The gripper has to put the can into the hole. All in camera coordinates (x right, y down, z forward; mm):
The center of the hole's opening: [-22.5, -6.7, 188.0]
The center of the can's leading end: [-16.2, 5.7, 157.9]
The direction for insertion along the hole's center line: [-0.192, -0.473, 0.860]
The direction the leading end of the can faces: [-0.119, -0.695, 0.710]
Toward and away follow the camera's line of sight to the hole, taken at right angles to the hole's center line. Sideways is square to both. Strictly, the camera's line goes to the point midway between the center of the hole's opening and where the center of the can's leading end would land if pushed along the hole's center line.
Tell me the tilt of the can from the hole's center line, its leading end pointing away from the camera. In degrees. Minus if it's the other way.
-15
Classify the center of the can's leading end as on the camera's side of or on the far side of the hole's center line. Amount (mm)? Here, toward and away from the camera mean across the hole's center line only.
Camera's side, 4 mm
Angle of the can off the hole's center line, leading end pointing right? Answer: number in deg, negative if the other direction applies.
+6
